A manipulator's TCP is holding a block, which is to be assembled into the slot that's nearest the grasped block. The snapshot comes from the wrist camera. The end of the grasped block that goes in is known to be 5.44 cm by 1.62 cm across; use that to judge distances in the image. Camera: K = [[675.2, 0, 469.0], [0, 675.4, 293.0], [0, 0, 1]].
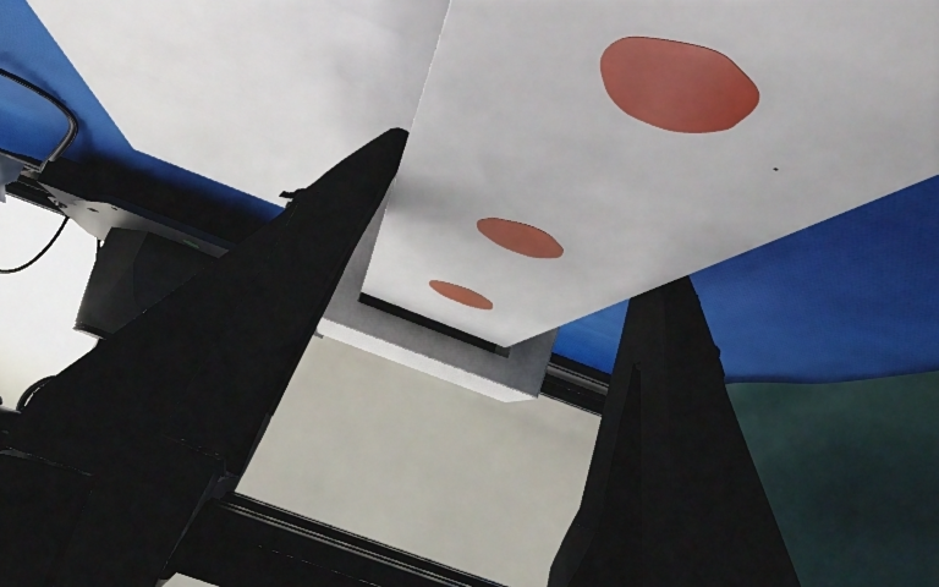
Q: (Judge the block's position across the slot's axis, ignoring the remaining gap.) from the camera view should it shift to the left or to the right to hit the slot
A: to the right

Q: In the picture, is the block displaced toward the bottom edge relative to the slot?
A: No

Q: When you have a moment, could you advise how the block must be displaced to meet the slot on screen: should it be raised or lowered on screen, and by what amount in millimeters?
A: Lowered, 1 mm

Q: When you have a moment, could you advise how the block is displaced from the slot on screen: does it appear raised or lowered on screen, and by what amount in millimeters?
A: Raised, 1 mm
